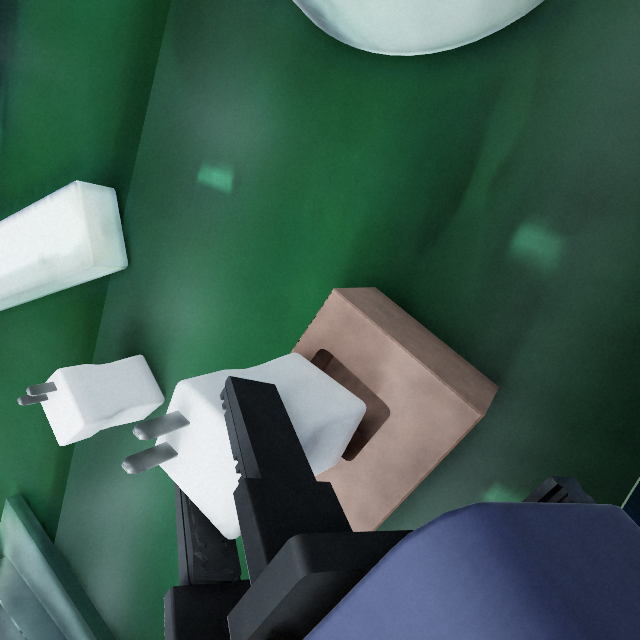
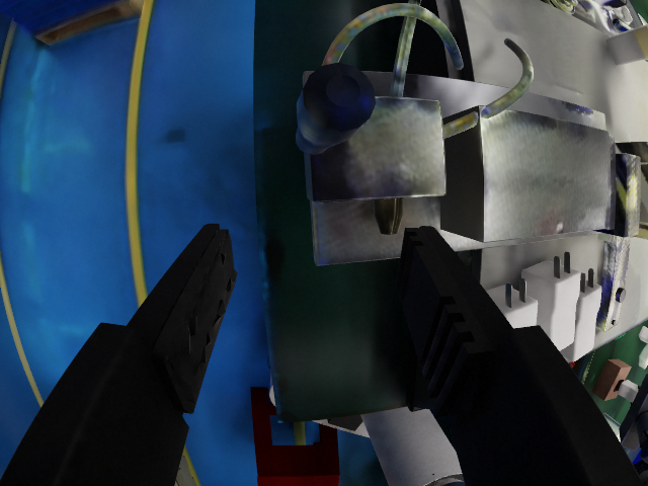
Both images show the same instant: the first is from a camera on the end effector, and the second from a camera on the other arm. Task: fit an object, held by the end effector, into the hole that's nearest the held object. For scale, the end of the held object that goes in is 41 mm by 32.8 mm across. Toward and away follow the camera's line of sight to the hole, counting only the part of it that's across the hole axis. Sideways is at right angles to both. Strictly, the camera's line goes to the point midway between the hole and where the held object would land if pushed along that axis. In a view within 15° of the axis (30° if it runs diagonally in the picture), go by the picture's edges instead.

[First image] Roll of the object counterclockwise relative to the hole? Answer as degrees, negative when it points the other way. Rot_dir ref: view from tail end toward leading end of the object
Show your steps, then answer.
Across its leading end, its midline runs from [281, 379] to [353, 436]
Matched to the hole, that would run from [284, 373] to [349, 441]
So it's rolled about 9° counterclockwise
So: +9

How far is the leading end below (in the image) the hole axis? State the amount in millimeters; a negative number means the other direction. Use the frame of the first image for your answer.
-3.3

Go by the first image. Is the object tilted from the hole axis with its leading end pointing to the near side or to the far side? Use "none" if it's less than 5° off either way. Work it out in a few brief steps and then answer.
Leading end at [315, 406]
50 mm back along its center line: [233, 445]
If it were straight, that would be at [240, 445]
The difference has a component of 6.4 px to the far side
At about 2.33 px/mm, that's 6.4 / 2.33 = 2.7 mm
Its tail end leans asin(2.7 / 50) = 3° that way, so its leading end points to the near side
So: none

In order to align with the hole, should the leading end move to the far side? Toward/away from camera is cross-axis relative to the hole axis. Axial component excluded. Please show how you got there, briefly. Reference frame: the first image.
The first image: leading end at [315, 406], hole at [335, 404]
The second image: leading end at [622, 386], hole at [618, 385]
Let g be the gap along the axis, d the offset away from the first image's camera, and s the offset downward in the first image
s ≈ -3.3 mm
In the first image it looks 7.7 mm out along the axis: 0.51 g + 0.86 d + 0.01 s = 7.7
In the second image it looks 10.0 mm out along the axis: 0.95 g + 0.04 d - 0.32 s = 10.0
Solving: g = 9.3 mm, d = 3.5 mm
So: No

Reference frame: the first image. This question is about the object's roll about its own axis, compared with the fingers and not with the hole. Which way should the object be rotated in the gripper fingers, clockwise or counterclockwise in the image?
Clockwise

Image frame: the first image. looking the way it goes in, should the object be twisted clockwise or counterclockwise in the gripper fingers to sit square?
clockwise
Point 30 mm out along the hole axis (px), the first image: [299, 424]
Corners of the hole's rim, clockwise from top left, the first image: [321, 344], [394, 411], [348, 464], [284, 398]
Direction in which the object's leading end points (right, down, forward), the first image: [0.53, -0.08, 0.85]
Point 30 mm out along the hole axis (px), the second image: [626, 390]
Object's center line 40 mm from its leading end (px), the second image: [633, 392]
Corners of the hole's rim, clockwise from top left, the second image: [618, 380], [624, 379], [618, 390], [612, 392]
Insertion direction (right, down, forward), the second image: [-0.13, -0.18, 0.98]
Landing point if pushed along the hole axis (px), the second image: [619, 384]
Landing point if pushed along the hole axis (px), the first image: [325, 401]

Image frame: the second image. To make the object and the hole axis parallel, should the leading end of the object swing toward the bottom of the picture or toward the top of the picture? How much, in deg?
Up, 3°

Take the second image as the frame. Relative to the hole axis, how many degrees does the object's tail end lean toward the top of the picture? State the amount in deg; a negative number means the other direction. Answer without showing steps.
+3

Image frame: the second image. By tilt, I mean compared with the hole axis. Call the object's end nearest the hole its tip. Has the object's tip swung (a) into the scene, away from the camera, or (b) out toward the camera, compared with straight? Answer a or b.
b
